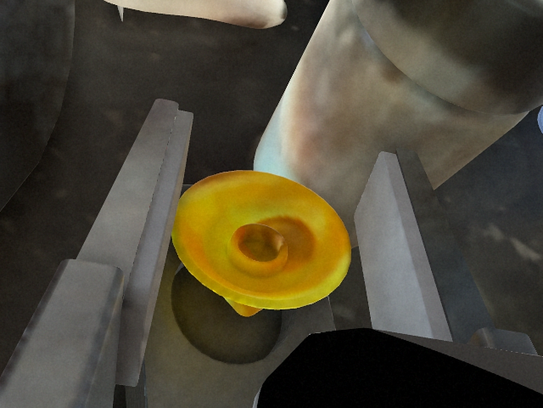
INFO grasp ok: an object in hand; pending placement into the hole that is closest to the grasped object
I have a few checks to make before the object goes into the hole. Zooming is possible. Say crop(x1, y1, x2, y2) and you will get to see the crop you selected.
crop(130, 148, 390, 408)
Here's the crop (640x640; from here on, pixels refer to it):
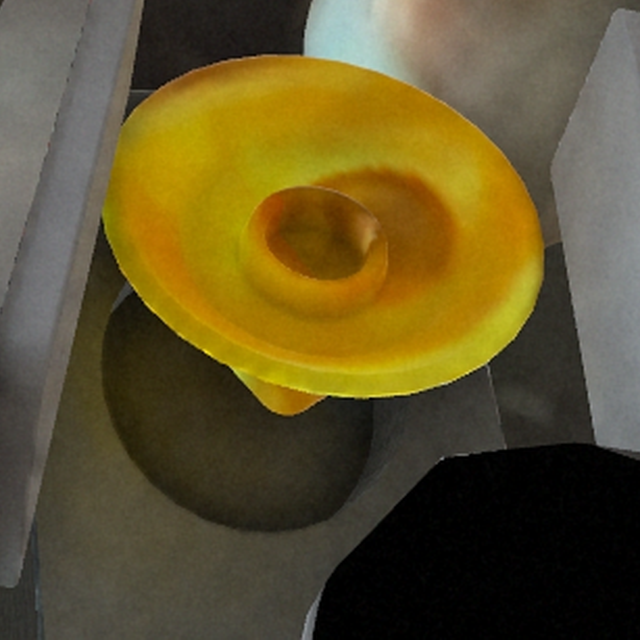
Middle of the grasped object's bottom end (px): (289, 330)
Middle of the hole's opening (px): (261, 368)
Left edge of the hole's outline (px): (101, 351)
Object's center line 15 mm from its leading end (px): (324, 219)
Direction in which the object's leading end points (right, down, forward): [-0.22, 0.71, 0.67]
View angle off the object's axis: 40 deg
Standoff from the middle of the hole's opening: 5 mm
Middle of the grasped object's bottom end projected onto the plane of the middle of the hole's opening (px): (275, 347)
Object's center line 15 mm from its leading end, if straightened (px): (342, 269)

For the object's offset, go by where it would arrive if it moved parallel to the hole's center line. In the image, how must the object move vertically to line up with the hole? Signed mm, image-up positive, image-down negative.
-2 mm

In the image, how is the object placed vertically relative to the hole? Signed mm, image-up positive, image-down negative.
+2 mm

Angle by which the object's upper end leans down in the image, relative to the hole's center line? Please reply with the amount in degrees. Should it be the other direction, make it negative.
-18

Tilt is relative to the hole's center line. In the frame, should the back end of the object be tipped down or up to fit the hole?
down
